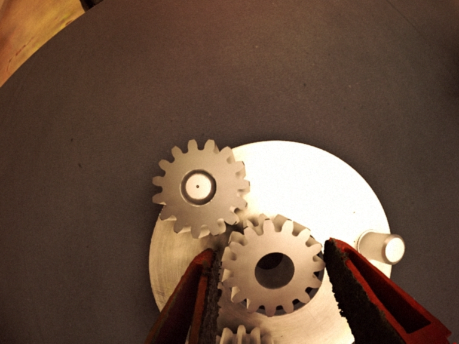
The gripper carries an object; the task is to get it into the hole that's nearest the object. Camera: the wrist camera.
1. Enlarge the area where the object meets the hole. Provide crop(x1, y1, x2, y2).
crop(180, 144, 380, 344)
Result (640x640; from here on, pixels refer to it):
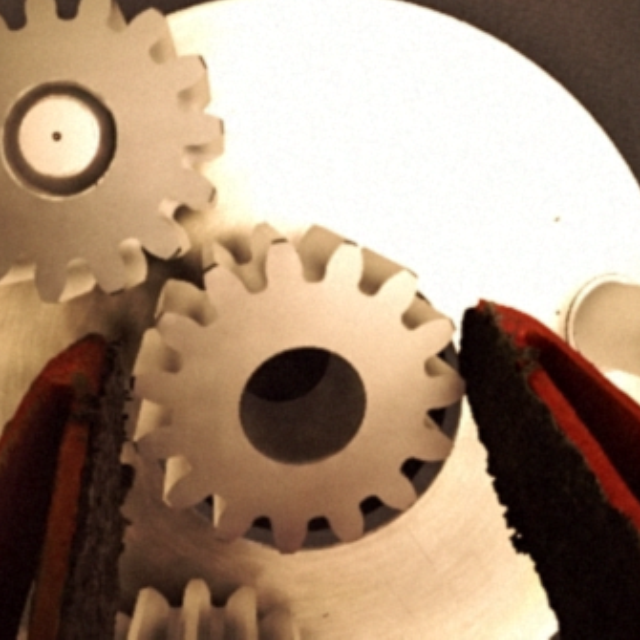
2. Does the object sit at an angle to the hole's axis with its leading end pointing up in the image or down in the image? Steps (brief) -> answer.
Leading end at (281,355)
20 mm back along its center line: (298,394)
If it were straight, that would be at (292,380)
The difference has a component of 14.2 px down in the image
At about 7.47 px/mm, that's 14.2 / 7.47 = 1.9 mm
Its back end leans asin(1.9 / 20) = 5° that way, so its leading end points up in the image
Final answer: Up
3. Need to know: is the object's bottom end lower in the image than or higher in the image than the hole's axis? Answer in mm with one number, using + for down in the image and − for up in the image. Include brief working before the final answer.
Leading end at (281,355), hole at (309,407)
Gap along the axis ≈ 3.5 mm
Pushed straight in, it lands at (279,352)
Its miss has a component of 56.2 px up in the image
Scale that way ≈ 6.03 px/mm
Offset = 56.2 / 6.03 = 9.3 mm
Final answer: -9.3
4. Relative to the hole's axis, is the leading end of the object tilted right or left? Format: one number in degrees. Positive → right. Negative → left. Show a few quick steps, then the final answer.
Leading end at (281,355)
20 mm back along its center line: (298,394)
If it were straight, that would be at (292,380)
The difference has a component of 6.0 px right
At about 7.77 px/mm, that's 6.0 / 7.77 = 0.8 mm
Its back end leans asin(0.8 / 20) = 2° that way, so its leading end points left
Final answer: -2
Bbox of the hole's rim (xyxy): [153, 253, 460, 549]
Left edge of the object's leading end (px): (142,357)
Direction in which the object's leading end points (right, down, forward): [0.05, 0.09, 0.99]
